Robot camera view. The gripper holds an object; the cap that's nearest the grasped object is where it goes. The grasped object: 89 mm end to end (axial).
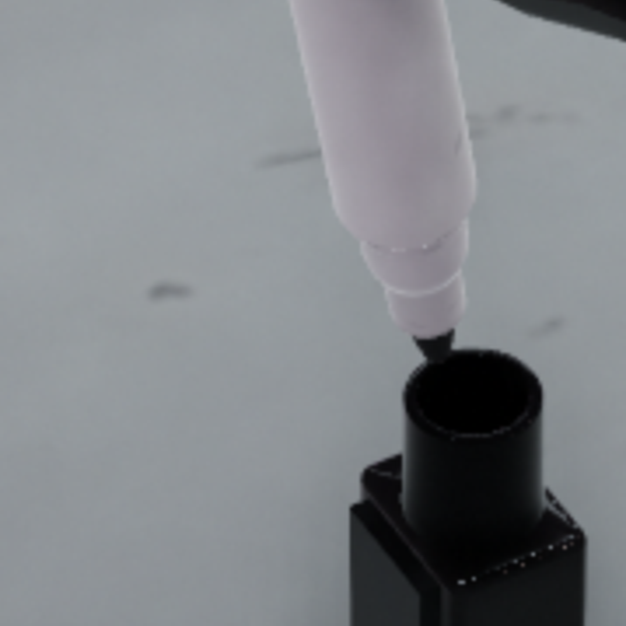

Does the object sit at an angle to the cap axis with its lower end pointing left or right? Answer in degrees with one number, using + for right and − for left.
6
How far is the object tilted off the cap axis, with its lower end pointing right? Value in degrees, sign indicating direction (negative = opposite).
6
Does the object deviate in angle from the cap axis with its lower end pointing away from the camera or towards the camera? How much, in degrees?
away, 13°
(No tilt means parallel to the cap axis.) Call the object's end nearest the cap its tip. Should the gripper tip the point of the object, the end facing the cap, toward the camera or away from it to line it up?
Toward the camera
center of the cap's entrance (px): [473, 394]
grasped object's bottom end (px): [437, 352]
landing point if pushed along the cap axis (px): [437, 390]
